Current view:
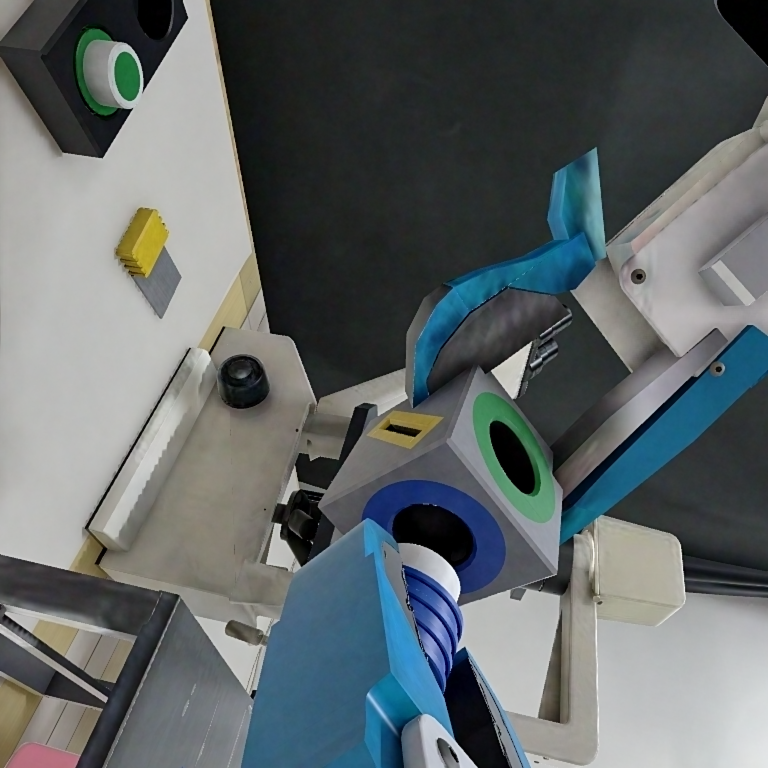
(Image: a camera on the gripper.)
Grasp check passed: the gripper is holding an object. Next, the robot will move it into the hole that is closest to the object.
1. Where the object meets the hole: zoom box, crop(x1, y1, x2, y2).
crop(340, 470, 520, 650)
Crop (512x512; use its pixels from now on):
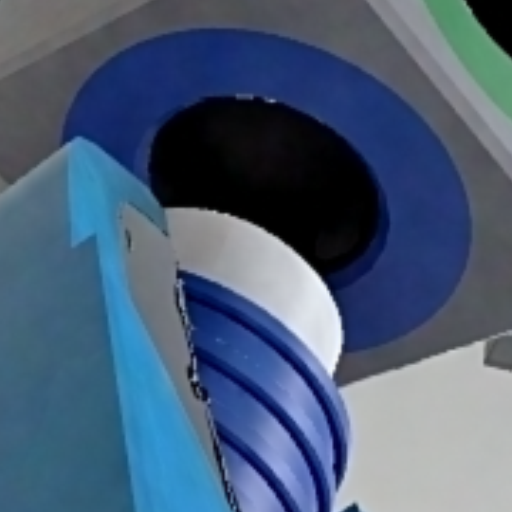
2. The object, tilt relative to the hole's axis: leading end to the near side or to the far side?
Near side
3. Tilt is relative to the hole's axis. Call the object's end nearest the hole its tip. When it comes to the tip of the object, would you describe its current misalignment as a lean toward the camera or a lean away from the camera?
Toward
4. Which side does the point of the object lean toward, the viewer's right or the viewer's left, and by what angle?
The viewer's right, 4°
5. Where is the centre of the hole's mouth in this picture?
(258, 199)
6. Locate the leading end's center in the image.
(222, 298)
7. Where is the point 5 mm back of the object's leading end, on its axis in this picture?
(209, 328)
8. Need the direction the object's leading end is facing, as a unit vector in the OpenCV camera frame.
[0.37, -0.47, 0.80]
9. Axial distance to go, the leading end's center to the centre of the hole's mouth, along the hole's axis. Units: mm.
19.0 mm
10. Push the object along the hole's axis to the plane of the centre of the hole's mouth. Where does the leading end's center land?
(257, 196)
